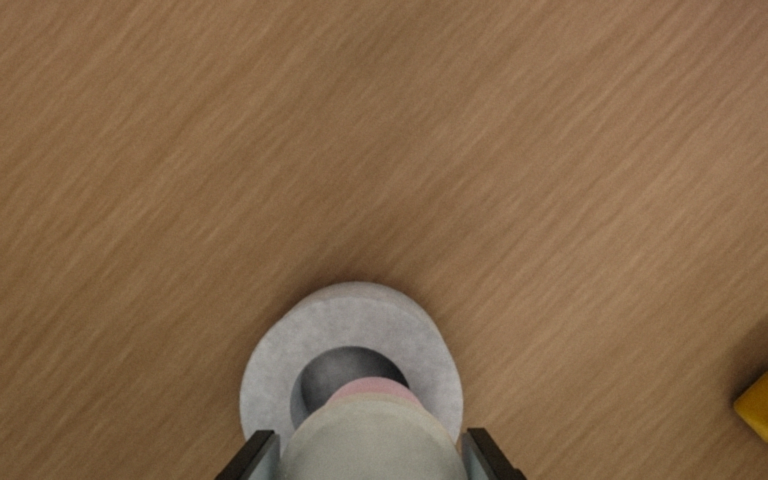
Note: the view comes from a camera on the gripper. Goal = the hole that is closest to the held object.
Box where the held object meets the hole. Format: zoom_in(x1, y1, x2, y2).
zoom_in(180, 140, 520, 480)
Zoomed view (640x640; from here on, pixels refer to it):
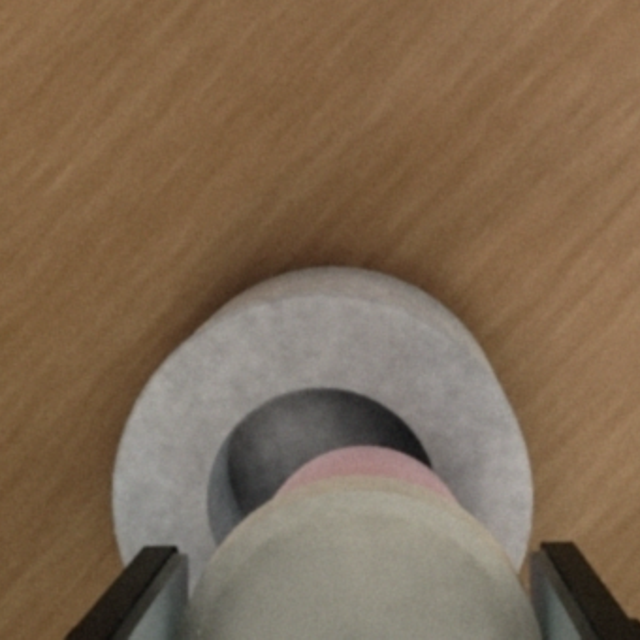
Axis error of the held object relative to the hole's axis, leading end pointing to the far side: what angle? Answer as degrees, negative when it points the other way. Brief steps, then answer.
Leading end at (364, 552)
30 mm back along its center line: (361, 620)
If it were straight, that would be at (359, 638)
The difference has a component of 17.4 px to the near side
At about 5.67 px/mm, that's 17.4 / 5.67 = 3.1 mm
Its rear end leans asin(3.1 / 30) = 6° that way, so its leading end points to the far side
Answer: 6
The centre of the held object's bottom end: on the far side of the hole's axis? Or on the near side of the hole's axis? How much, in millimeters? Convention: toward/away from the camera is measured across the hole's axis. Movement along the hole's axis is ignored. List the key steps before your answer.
Leading end at (364, 552), hole at (322, 501)
Gap along the axis ≈ 6.3 mm
Pushed straight in, it lands at (364, 538)
Its miss has a component of 31.6 px to the far side
Scale that way ≈ 4.53 px/mm
Offset = 31.6 / 4.53 = 7.0 mm
Answer: far side, 7.0 mm
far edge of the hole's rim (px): (308, 614)
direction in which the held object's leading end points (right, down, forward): [-0.01, 0.06, 1.00]
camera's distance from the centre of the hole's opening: 18.9 cm
